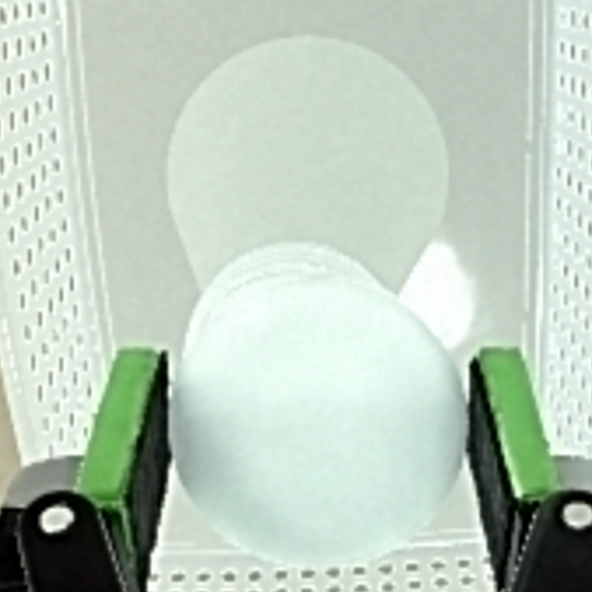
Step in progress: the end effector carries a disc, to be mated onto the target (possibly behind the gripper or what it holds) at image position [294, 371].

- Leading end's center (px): (318, 414)
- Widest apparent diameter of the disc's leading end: 282 px
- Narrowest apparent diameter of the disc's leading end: 273 px
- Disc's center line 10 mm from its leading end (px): (318, 425)
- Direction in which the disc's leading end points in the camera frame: [-0.07, 0.00, 1.00]
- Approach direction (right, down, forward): [-0.06, -0.30, 0.95]
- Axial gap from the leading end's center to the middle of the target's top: 16.8 mm
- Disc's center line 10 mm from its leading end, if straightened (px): (318, 441)
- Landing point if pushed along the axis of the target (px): (318, 373)
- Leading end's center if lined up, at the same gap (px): (291, 411)

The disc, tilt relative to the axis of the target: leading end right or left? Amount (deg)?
Right, 1°

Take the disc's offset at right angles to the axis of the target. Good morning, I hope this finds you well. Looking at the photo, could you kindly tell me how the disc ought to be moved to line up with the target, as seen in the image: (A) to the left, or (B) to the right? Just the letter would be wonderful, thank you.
A

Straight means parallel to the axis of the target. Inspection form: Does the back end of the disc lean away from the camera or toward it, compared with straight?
The back end leans 17° toward the camera.

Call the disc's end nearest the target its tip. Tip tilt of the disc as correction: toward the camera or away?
As correction, the tip should be tilted 17° toward the camera.
